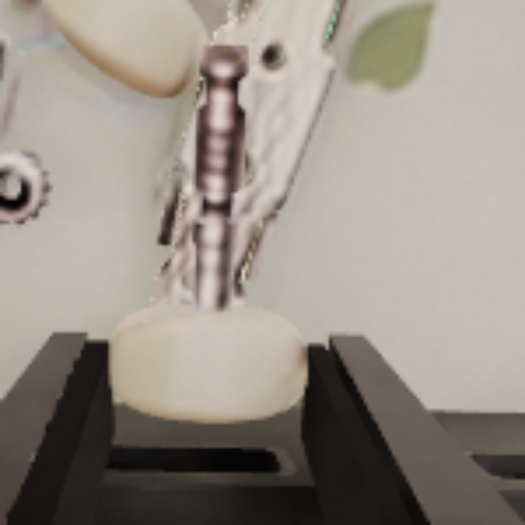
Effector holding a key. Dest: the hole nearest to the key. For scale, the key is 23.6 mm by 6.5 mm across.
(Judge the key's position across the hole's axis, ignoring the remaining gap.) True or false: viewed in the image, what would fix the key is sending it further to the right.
False
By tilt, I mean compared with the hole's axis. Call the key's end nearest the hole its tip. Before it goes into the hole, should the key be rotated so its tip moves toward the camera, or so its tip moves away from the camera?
It should be rotated so its tip moves toward the camera.
